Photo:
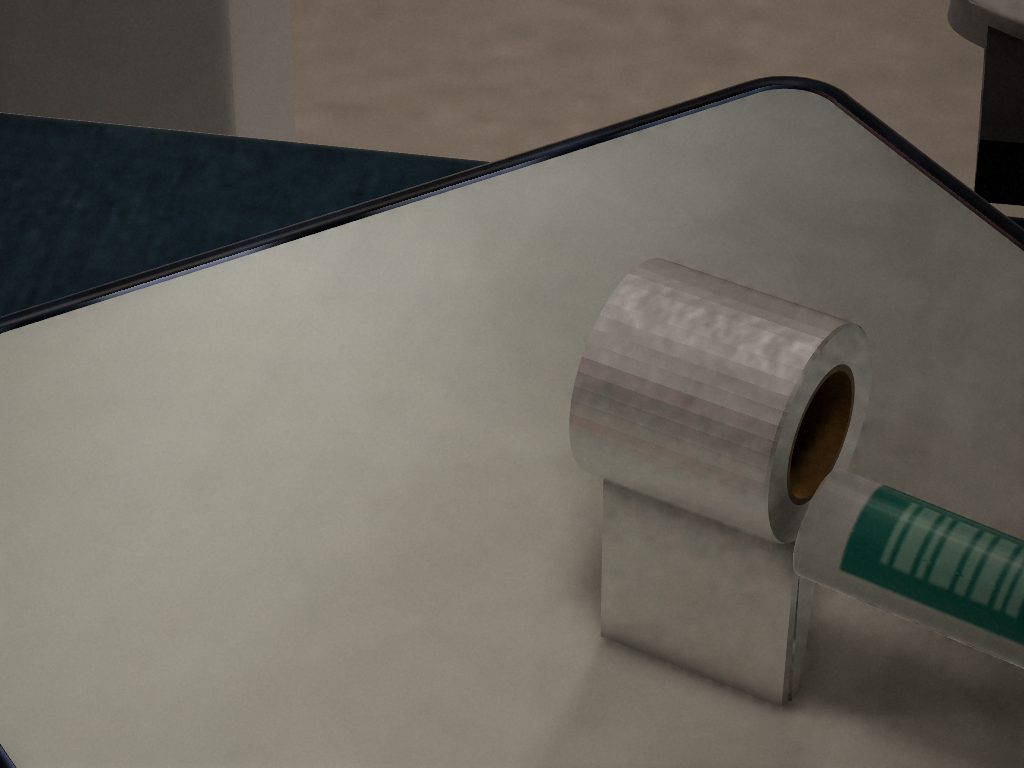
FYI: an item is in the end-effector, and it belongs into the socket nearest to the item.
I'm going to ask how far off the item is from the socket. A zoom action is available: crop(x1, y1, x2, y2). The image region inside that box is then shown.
crop(574, 260, 1024, 710)
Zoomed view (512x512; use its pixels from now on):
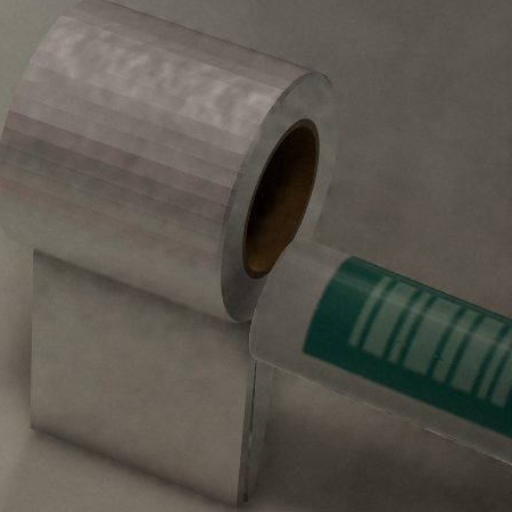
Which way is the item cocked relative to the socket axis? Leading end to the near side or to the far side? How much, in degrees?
Near side, 3 degrees
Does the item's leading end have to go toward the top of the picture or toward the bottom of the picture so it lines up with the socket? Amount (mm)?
Up, 12.0 mm
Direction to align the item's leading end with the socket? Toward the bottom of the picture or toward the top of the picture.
Up
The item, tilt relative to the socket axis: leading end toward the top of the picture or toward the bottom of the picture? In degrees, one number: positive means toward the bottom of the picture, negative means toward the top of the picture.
-2
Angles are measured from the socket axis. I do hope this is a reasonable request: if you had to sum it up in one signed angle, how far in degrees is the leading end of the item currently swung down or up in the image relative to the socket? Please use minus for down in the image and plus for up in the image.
+2°
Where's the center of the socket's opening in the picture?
(281, 199)
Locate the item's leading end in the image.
(277, 296)
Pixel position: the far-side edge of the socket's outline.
(304, 208)
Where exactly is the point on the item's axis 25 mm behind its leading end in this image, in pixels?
(455, 368)
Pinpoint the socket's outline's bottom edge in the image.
(255, 271)
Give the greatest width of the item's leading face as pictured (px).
132 px
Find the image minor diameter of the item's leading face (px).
35 px
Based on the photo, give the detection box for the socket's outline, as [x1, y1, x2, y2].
[245, 126, 315, 271]
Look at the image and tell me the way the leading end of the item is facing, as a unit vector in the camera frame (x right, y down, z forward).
[-0.86, -0.35, 0.36]
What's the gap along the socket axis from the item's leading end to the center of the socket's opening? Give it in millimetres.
3.4 mm
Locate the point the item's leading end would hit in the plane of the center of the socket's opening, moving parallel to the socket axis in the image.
(253, 287)
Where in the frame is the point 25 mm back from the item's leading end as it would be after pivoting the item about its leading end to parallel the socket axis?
(455, 361)
